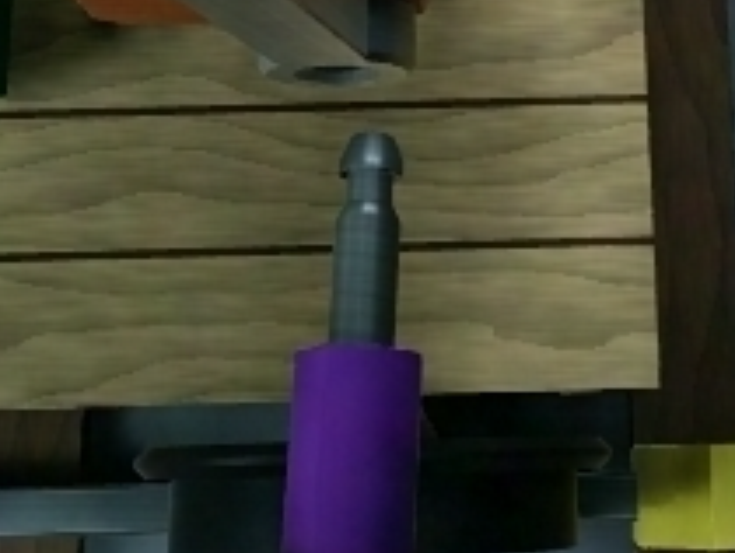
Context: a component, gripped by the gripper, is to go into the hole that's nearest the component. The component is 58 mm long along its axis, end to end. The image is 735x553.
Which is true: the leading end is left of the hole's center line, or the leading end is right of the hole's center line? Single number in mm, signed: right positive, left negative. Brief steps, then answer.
Leading end at (373,137), hole at (336,73)
Gap along the axis ≈ 6.4 mm
Pushed straight in, it lands at (373,70)
Its miss has a component of 36.3 px right
Scale that way ≈ 10.62 px/mm
Offset = 36.3 / 10.62 = 3.4 mm
So: +3.4

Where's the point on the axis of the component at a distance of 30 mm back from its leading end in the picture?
(353,474)

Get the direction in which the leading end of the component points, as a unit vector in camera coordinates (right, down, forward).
[0.02, -0.92, 0.40]

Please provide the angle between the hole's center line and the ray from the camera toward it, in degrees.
79°

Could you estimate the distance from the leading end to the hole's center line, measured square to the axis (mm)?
3.8 mm
